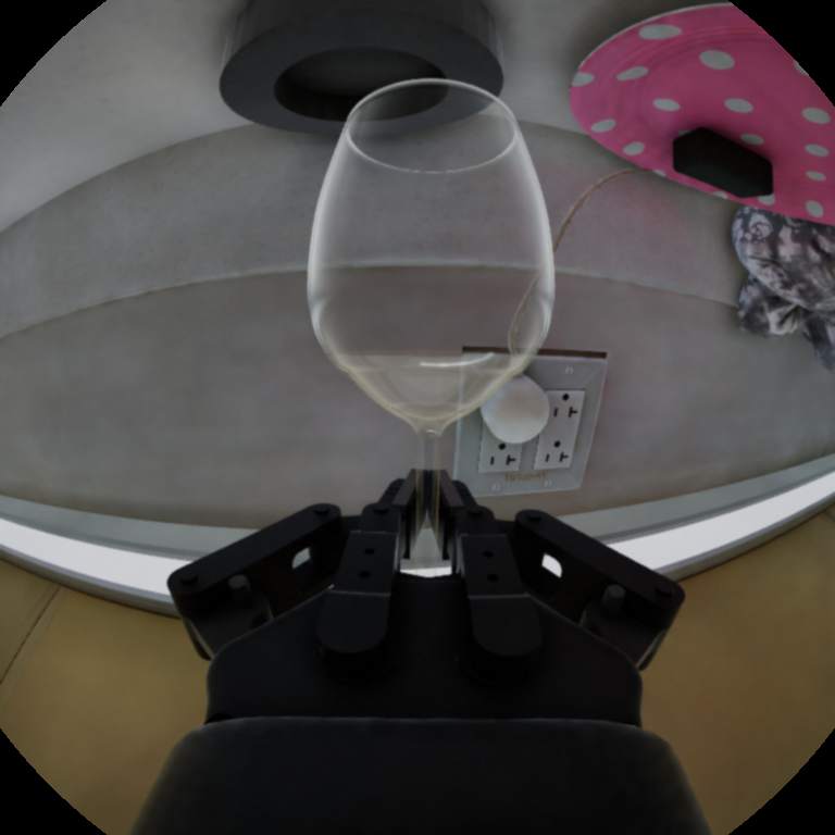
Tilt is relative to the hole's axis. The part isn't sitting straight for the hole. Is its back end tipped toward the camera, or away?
Toward

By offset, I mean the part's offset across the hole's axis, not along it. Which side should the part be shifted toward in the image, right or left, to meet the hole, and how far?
Left, 28 mm

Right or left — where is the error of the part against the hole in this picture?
Right

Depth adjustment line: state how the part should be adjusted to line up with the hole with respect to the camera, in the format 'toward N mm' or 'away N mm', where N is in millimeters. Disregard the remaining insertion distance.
away 11 mm

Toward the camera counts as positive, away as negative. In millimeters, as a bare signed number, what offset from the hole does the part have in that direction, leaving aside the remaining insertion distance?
11

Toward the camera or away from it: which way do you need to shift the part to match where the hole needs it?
Away
